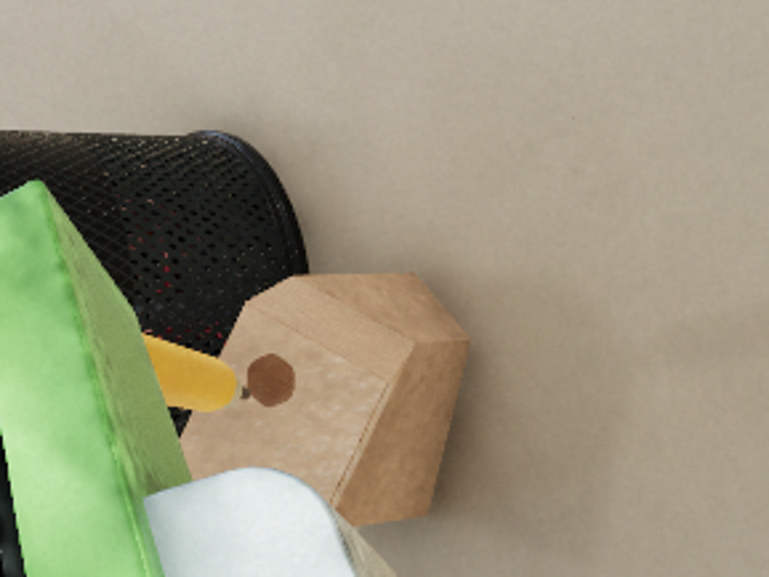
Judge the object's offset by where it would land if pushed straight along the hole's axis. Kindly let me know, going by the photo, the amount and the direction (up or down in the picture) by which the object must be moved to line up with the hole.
Up, 1.7 mm
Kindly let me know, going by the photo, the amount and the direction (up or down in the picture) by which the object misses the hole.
Down, 1.7 mm
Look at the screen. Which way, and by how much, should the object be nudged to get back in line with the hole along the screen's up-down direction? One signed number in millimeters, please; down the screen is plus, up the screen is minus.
-1.7 mm
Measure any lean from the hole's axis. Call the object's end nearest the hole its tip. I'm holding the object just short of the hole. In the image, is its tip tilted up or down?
Down
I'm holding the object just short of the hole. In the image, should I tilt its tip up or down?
Up
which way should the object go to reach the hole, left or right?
right
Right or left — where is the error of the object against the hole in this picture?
Left
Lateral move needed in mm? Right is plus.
3.3 mm
